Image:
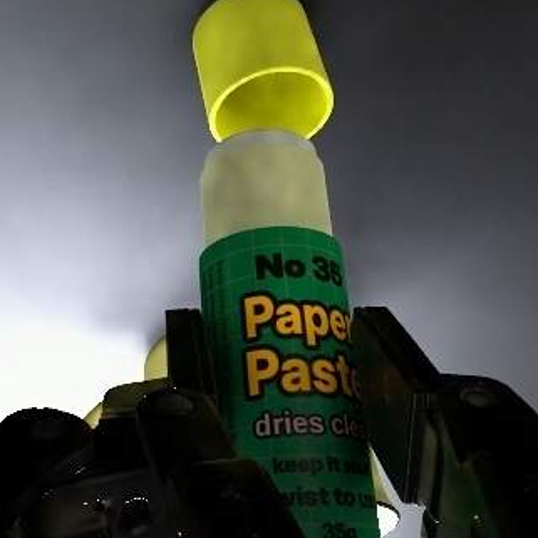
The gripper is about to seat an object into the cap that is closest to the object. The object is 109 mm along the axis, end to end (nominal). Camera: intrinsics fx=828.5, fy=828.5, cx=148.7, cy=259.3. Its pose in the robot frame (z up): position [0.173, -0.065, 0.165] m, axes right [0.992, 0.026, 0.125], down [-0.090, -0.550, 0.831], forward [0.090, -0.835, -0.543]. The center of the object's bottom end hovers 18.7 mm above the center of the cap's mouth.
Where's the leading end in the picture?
(259, 157)

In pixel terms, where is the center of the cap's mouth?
(271, 113)

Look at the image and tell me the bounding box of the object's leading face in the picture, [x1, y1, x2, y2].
[203, 126, 315, 185]

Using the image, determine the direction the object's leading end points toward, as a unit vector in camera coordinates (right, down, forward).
[-0.03, -0.91, 0.42]

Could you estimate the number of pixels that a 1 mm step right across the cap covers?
4.2

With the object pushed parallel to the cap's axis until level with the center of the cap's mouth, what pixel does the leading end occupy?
(243, 97)

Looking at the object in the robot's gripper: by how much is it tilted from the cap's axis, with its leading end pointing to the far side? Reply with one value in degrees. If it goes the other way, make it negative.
-7

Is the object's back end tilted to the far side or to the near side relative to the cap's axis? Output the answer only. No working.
Far side

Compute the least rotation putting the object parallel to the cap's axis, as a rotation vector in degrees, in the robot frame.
[-9, 5, 0]

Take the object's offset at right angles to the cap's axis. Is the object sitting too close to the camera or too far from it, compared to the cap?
Too close

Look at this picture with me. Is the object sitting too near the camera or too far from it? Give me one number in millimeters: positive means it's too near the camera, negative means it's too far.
+9 mm

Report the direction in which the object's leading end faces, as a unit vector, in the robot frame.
[0.09, 0.15, -0.98]

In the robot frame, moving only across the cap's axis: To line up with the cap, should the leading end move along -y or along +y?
-y

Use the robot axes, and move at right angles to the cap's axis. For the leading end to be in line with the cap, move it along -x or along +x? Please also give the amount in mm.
8 mm +x

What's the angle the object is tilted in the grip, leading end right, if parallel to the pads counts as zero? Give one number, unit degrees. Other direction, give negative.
0

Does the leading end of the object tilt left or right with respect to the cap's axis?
Right

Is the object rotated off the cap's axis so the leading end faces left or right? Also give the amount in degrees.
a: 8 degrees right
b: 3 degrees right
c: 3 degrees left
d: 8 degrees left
a

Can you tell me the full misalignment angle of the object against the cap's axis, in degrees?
10
